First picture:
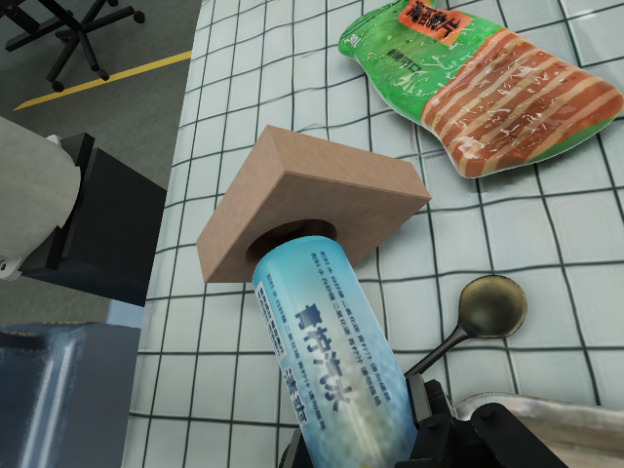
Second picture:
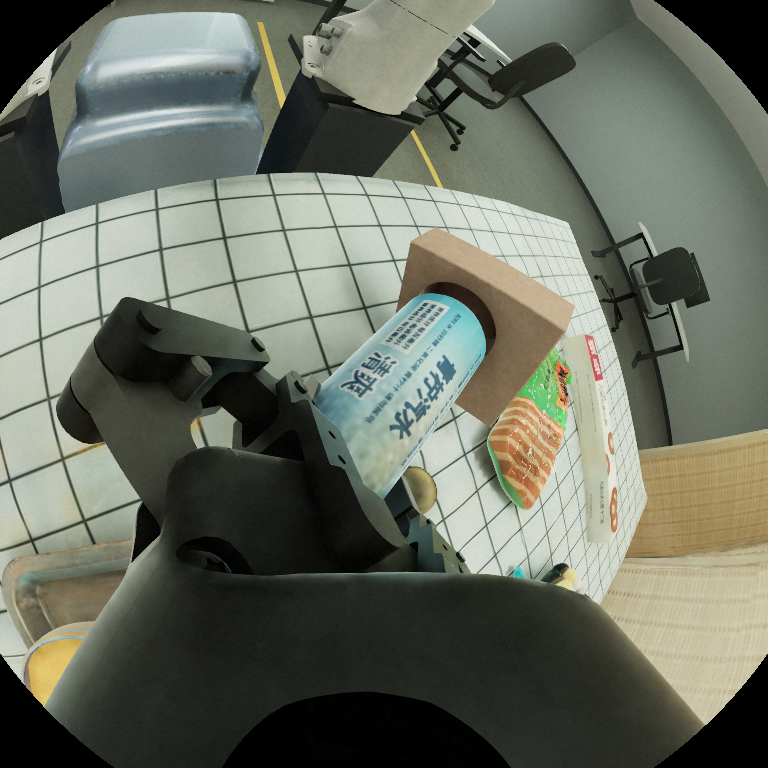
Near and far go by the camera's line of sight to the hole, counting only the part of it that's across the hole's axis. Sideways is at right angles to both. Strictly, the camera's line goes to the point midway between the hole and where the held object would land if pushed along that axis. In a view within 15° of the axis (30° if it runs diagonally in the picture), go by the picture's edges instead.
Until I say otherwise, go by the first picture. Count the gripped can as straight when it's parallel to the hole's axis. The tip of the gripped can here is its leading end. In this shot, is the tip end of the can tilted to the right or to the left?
It's tilted to the left.
